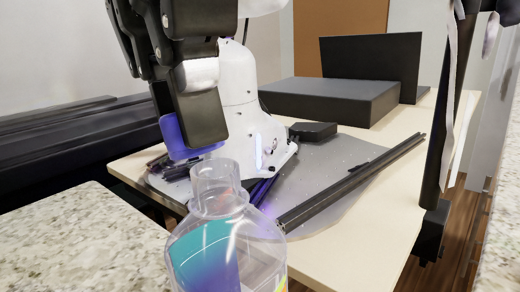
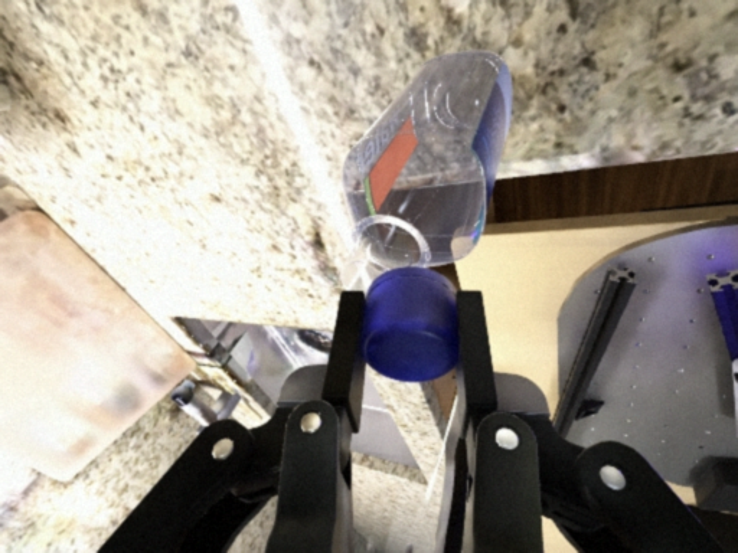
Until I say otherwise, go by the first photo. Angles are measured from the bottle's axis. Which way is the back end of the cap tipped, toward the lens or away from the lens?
Away from the lens

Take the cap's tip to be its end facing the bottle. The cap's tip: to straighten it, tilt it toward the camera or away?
Away, by 13°.

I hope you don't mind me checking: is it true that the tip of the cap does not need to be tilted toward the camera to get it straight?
Yes

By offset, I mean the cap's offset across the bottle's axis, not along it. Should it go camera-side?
Yes.

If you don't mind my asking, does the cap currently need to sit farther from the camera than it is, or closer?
closer

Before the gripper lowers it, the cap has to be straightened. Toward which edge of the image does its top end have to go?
Right

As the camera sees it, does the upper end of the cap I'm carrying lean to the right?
No

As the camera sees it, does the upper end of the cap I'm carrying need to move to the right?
Yes

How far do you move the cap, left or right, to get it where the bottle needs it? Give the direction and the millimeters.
7.0 mm right

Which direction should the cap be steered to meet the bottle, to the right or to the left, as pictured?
It should be steered to the right.
